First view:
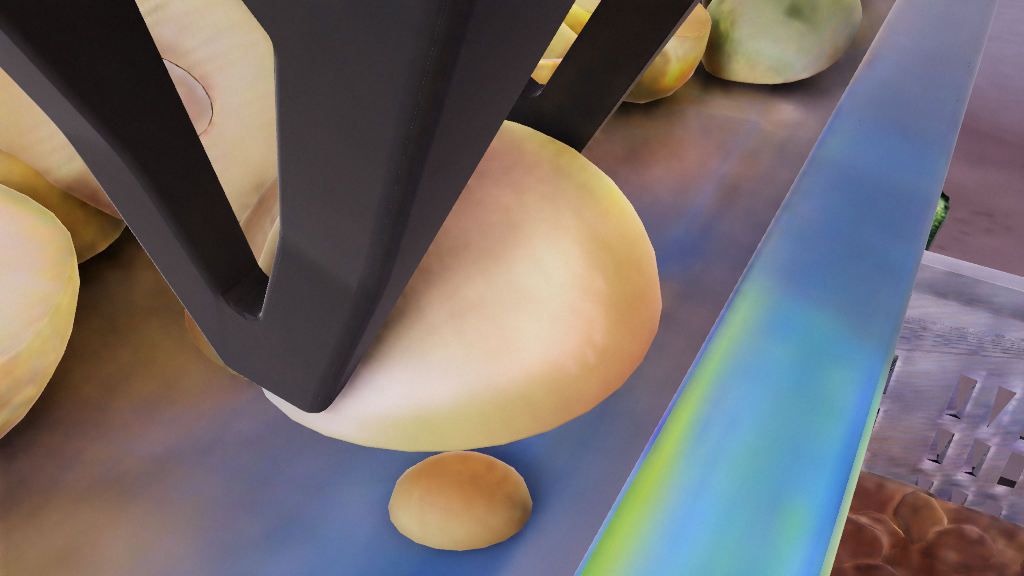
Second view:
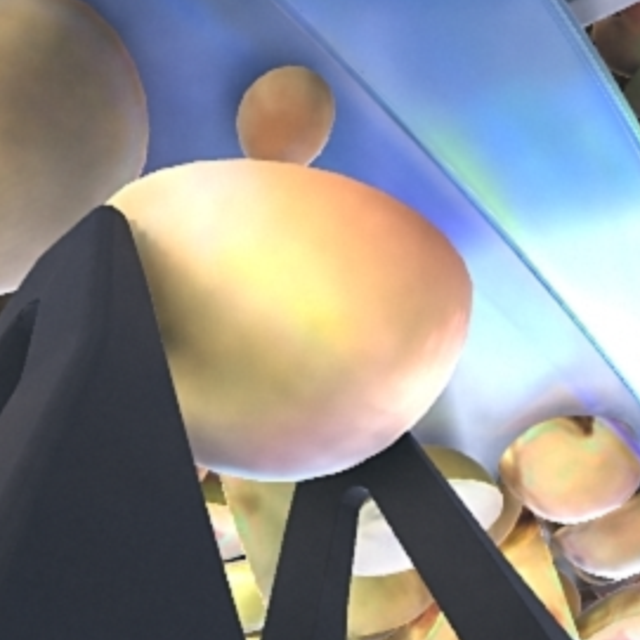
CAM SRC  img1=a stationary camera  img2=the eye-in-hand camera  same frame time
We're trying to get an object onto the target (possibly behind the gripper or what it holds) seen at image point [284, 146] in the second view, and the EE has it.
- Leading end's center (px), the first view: (456, 307)
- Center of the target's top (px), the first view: (460, 471)
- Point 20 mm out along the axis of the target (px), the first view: (458, 382)
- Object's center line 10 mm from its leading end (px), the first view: (446, 246)
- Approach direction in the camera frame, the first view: [-0.02, 0.79, 0.62]
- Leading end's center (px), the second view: (273, 296)
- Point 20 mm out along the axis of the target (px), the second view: (279, 226)
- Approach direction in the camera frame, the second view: [0.08, -0.72, 0.69]
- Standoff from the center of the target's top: 34 mm
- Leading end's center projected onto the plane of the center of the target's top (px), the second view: (282, 146)
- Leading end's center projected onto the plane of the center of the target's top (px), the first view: (460, 470)

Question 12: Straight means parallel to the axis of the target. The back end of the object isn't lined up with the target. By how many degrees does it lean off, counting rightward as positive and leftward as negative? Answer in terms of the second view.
-5°

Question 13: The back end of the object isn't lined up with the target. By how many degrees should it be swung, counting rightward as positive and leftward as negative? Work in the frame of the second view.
+5°

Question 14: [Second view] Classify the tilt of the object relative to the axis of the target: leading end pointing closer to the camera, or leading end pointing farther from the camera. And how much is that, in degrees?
Closer, 6°

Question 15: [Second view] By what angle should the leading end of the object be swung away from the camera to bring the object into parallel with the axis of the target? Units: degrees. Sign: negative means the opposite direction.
6
